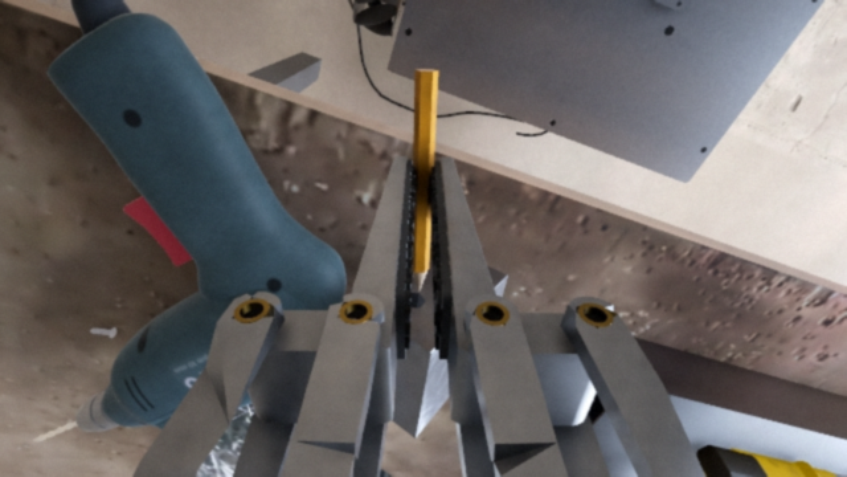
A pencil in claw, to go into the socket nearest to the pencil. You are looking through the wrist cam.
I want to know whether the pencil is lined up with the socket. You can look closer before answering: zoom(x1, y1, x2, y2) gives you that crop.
zoom(350, 200, 490, 340)
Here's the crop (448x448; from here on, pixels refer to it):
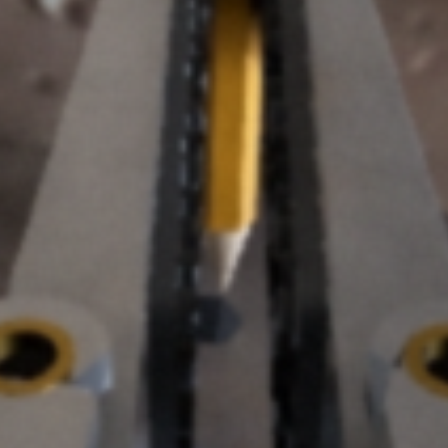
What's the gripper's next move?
Swing the pencil's back end 5° right, pivoting on its leading end. Shift the pencil 2.3 mm left and 2.6 mm closer to the camera. Then guide it straight in.
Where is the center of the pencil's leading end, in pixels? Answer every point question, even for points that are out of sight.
(222, 292)
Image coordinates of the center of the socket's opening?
(201, 318)
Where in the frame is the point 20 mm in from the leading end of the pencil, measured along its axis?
(226, 164)
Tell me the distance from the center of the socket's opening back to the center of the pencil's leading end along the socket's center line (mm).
2.8
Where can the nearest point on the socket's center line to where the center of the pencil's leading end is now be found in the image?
(203, 302)
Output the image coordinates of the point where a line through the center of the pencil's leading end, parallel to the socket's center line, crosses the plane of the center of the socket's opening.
(220, 308)
